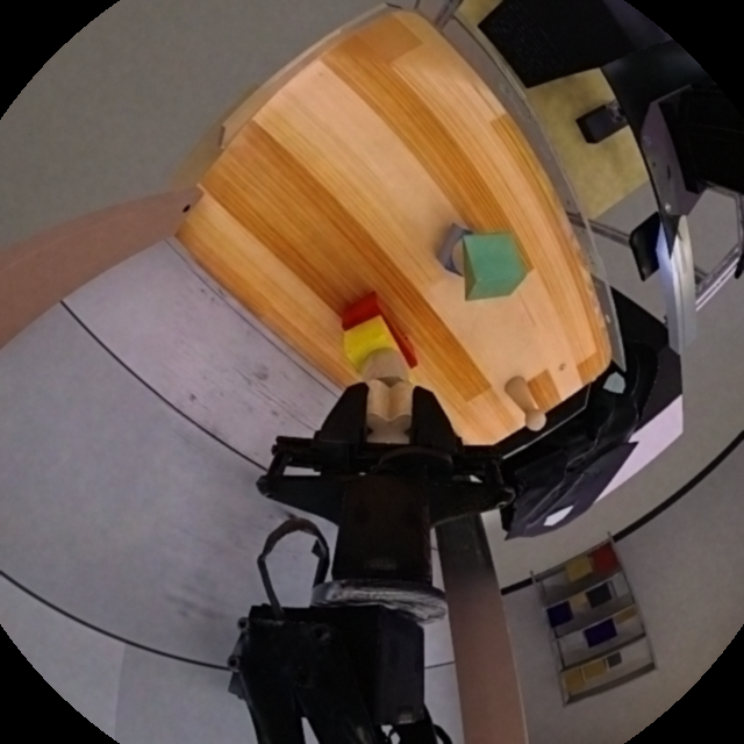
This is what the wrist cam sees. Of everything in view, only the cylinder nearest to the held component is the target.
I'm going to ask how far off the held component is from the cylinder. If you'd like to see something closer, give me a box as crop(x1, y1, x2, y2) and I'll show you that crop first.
crop(340, 330, 460, 450)
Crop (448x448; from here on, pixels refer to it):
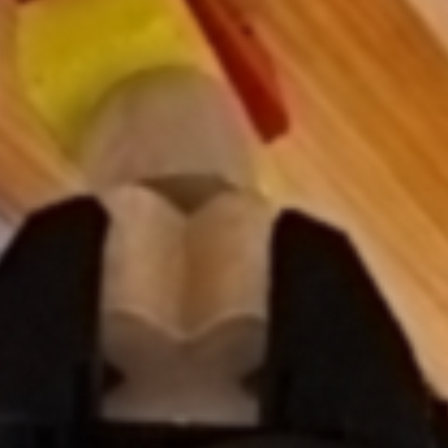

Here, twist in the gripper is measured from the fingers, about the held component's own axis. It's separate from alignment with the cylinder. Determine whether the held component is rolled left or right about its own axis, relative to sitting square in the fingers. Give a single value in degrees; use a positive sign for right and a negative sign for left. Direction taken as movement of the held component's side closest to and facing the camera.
-1

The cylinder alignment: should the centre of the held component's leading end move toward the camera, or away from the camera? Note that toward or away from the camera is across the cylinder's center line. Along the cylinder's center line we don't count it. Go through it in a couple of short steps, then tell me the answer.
Leading end at (186, 256), cylinder at (181, 246)
Gap along the axis ≈ 4.1 mm
Pushed straight on, it lands at (183, 238)
Its miss has a component of 7.9 px toward the camera
Scale that way ≈ 5.01 px/mm
Offset = 7.9 / 5.01 = 1.6 mm
Answer: Away

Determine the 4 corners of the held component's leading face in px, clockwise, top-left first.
(97, 183), (278, 188), (266, 321), (101, 316)

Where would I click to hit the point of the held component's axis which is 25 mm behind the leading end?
(181, 381)

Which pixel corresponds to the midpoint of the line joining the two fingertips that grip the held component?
(185, 270)

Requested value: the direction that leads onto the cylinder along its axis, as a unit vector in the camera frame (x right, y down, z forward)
[-0.05, -0.59, 0.81]

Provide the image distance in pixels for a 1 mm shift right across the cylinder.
6.5

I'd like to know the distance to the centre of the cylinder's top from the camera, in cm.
17.6 cm

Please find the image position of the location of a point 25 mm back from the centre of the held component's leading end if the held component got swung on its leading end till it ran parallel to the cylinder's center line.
(203, 380)
